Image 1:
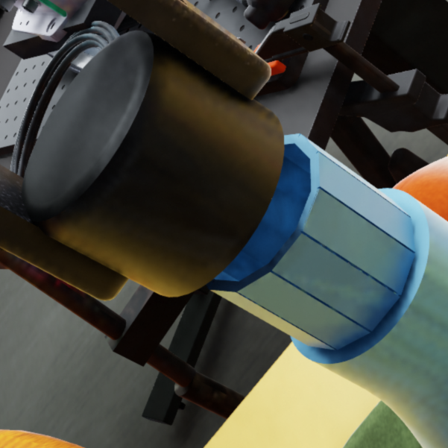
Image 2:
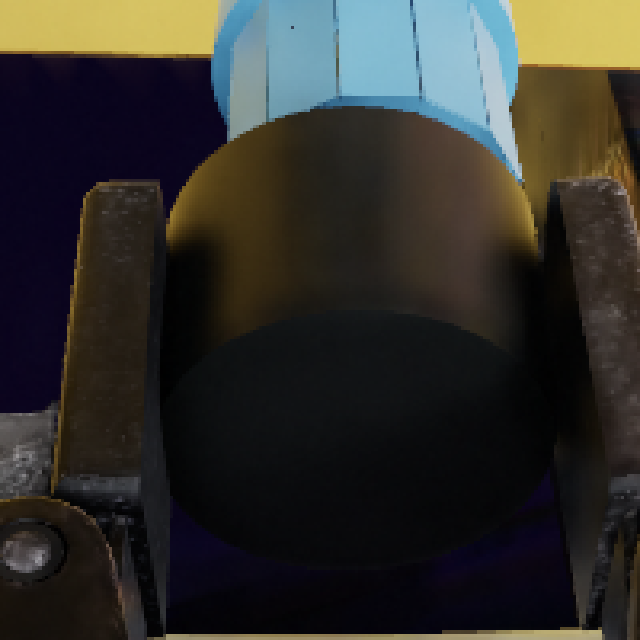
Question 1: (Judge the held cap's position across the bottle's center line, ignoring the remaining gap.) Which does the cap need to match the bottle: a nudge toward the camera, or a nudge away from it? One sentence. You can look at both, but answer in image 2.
It needs a nudge away from the camera.
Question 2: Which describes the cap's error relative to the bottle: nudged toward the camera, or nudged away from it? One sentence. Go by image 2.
It's nudged toward the camera.
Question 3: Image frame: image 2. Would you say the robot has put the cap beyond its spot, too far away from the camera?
No
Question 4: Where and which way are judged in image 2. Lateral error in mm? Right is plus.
-3 mm
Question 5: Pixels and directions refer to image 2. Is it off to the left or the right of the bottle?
left
